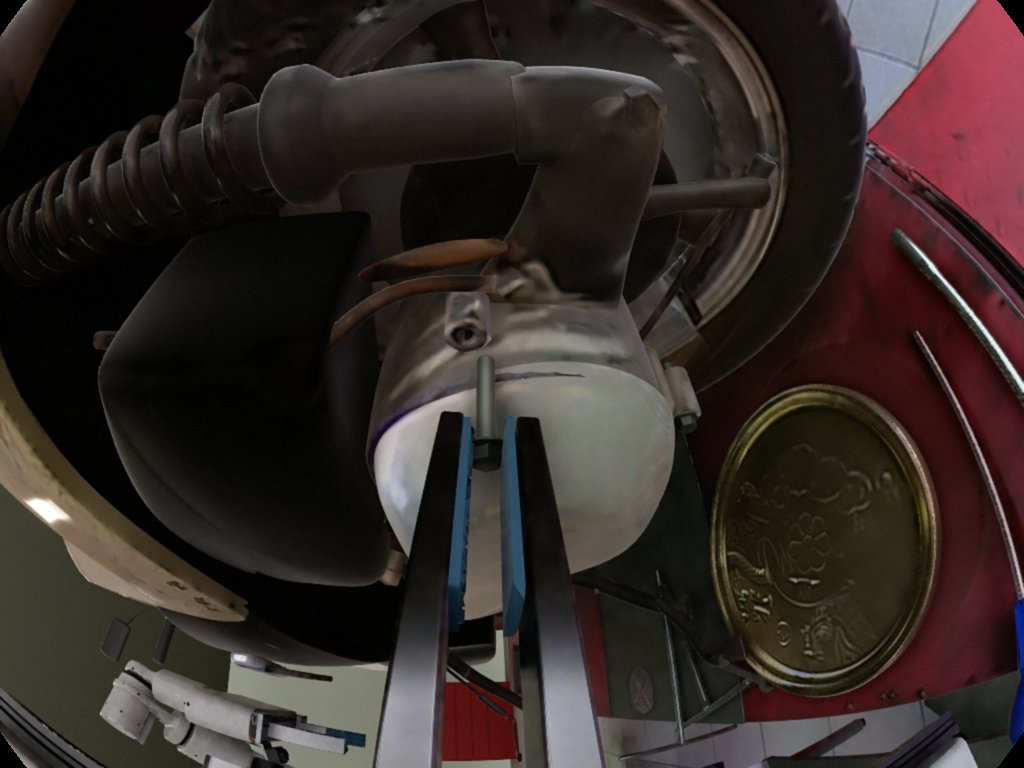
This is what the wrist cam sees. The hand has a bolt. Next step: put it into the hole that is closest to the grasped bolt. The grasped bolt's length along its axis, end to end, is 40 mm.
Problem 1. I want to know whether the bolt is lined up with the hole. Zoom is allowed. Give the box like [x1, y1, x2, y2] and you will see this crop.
[430, 310, 560, 440]
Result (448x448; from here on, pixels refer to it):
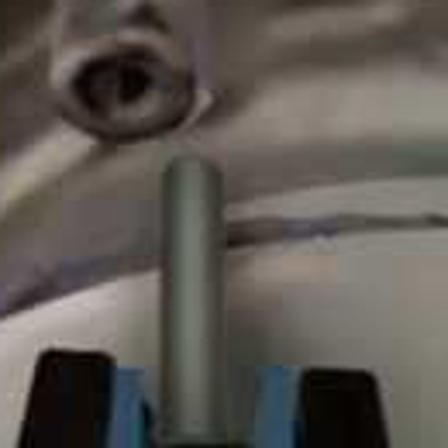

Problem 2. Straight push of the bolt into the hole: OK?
Not yet. Shift the bolt 7 mm left and 4 mm toward the camera. Then push it straight in.
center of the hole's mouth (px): (123,93)
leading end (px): (192,172)
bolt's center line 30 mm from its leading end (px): (194,433)
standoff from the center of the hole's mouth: 7 mm
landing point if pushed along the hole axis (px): (191,123)
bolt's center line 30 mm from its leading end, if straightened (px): (196,433)
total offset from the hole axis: 8 mm
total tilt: 0°
